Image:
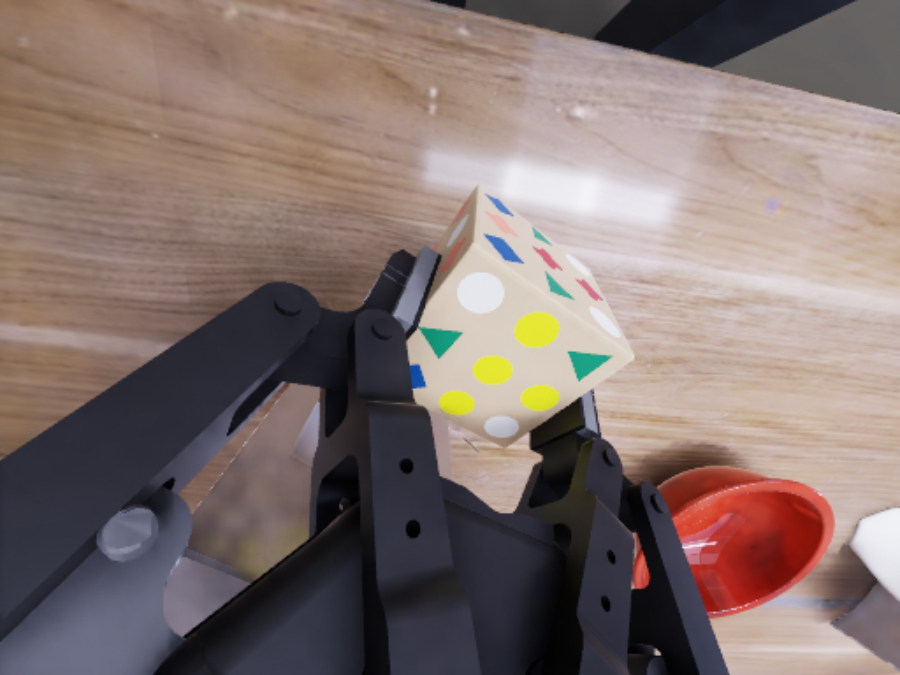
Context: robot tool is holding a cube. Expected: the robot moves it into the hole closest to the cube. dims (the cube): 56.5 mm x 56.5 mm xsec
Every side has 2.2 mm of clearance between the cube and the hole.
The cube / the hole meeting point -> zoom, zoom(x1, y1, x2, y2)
zoom(140, 140, 610, 610)
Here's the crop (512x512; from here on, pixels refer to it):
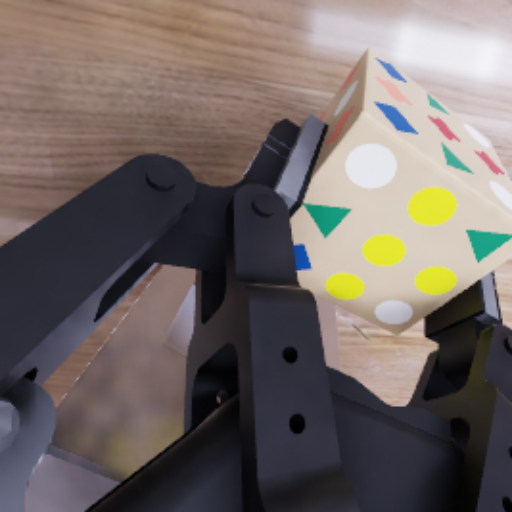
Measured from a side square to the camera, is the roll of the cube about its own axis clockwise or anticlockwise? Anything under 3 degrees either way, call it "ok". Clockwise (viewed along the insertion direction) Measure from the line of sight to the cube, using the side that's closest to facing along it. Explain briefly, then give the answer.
Across its leading end, its midline runs from (269, 205) to (394, 275)
Square to the camera, that would run from (281, 191) to (390, 295)
So it's rolled about 23° anticlockwise
Answer: anticlockwise
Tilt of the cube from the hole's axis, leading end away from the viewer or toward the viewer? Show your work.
If it were straight, the cube would be seen about 72° from end-on
It's seen about 54° from end-on
Its tail end leans 72 - 54 = 18° toward the viewer, so its leading end points away from the viewer
Answer: away
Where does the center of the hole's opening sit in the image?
(257, 326)
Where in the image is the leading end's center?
(335, 242)
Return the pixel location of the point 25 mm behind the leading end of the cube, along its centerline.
(377, 199)
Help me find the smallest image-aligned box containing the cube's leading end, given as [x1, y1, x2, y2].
[247, 165, 397, 337]
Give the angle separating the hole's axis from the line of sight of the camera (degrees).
55
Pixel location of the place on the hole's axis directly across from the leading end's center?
(334, 242)
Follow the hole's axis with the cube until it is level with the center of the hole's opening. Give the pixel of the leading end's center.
(259, 326)
